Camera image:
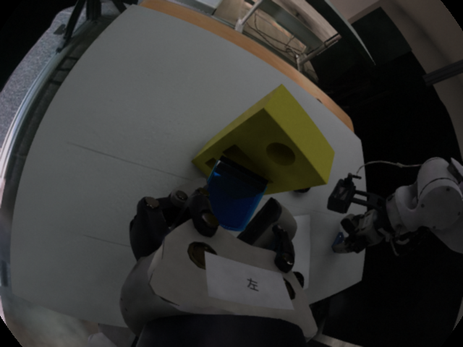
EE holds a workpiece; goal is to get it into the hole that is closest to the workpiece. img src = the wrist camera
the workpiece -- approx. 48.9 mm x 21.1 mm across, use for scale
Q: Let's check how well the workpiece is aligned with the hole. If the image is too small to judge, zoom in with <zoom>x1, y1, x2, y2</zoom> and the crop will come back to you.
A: <zoom>170, 110, 310, 250</zoom>
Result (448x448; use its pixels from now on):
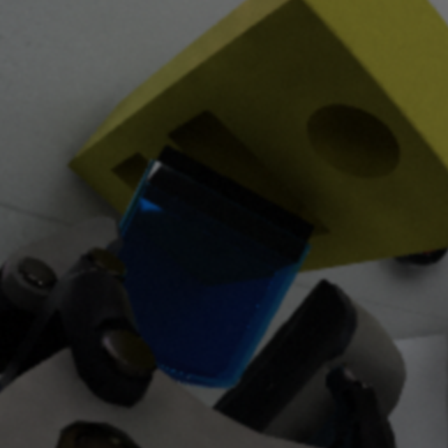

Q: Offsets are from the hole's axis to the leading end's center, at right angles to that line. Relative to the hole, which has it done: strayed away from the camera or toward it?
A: toward

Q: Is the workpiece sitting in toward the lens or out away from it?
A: in
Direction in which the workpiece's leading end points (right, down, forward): [0.45, -0.85, 0.28]

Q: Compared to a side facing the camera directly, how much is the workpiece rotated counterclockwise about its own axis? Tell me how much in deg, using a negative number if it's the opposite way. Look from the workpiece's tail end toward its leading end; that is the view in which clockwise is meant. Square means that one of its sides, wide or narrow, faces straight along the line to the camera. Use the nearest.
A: -5.6
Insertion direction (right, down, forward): [0.49, -0.74, 0.47]

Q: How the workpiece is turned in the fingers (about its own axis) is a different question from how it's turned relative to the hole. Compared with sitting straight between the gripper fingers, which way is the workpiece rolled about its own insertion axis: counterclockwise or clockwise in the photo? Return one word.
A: counterclockwise

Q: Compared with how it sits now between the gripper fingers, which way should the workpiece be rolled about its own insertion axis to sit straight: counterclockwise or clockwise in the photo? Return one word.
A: clockwise
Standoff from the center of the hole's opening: 6.7 mm
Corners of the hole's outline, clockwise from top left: [165, 134], [207, 108], [331, 232], [280, 243]

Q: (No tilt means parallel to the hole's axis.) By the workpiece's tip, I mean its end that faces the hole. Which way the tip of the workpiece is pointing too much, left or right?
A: It points too much to the left.

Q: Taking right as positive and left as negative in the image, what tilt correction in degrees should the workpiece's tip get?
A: 5.2°
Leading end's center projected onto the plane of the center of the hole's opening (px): [245, 174]
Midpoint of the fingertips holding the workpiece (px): [178, 289]
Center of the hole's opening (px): [248, 182]

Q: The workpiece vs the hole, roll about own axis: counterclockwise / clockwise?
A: Counterclockwise

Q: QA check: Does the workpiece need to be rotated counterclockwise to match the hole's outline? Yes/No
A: No

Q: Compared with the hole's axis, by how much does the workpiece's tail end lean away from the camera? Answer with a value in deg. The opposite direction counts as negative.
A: 11.9

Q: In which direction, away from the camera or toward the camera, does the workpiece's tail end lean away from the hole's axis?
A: Away
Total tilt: 12.9°
